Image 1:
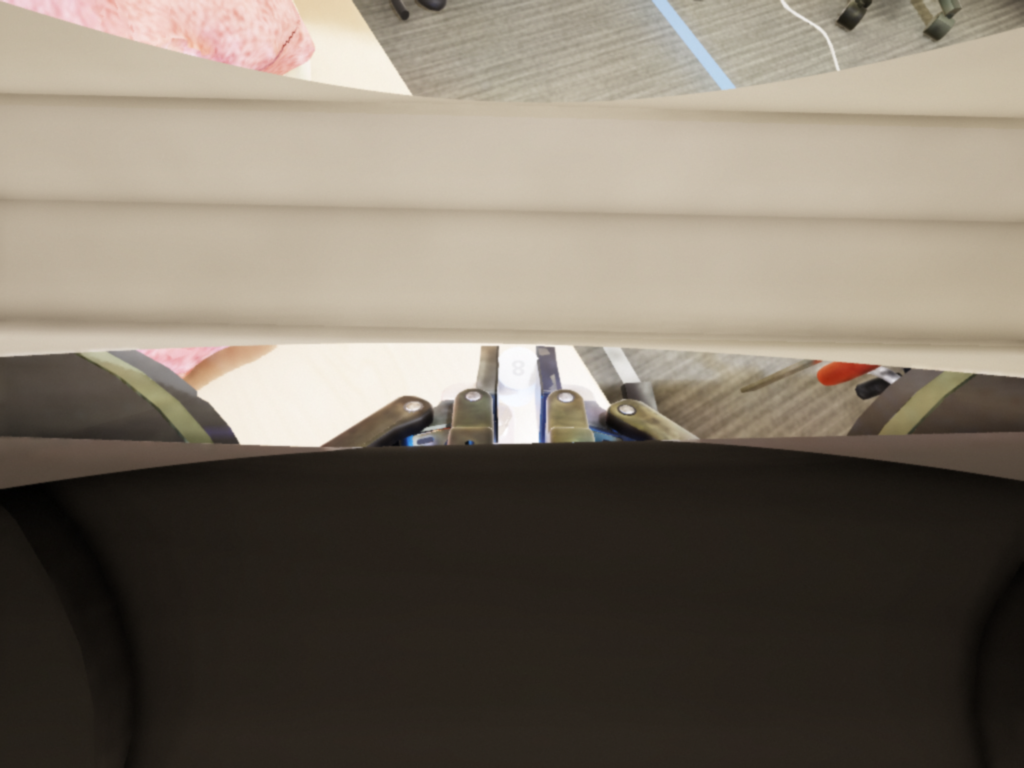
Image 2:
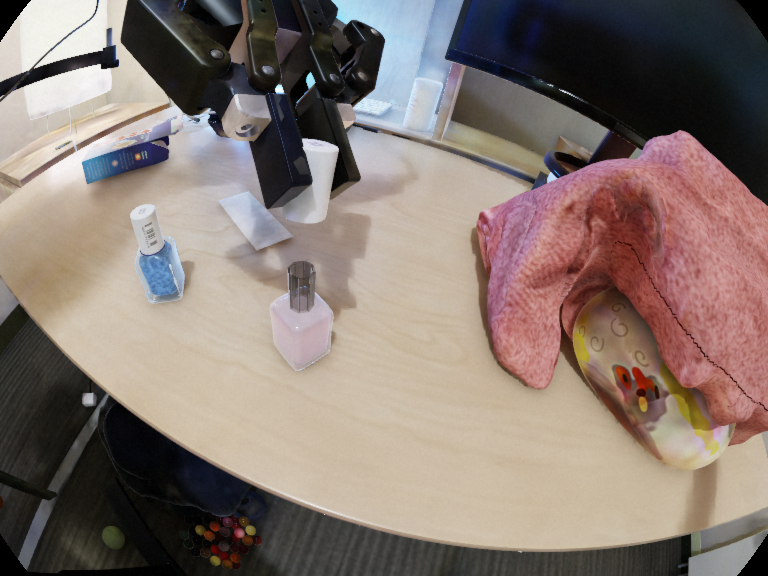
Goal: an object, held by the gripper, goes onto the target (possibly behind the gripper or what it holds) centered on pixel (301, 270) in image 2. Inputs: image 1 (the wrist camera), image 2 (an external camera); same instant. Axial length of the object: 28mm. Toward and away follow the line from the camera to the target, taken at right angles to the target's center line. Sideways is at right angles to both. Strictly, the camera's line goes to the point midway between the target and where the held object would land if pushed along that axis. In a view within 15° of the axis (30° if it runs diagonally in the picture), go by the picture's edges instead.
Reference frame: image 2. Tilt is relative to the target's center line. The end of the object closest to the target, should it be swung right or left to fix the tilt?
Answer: It should be swung right.

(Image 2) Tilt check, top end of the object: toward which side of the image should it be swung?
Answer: Left

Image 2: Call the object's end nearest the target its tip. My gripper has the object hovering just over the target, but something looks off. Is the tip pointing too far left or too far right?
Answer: Too far left.

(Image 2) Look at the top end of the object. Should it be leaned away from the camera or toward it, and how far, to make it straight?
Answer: Toward the camera, 8 degrees

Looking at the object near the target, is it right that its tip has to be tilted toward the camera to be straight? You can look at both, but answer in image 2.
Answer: No

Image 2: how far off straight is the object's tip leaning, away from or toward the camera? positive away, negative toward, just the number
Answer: -8°

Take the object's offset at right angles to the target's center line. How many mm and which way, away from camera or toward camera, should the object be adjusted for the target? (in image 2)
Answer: 4.9 mm away from the camera.

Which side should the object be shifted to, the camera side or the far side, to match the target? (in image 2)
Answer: The far side, 4.9 mm.
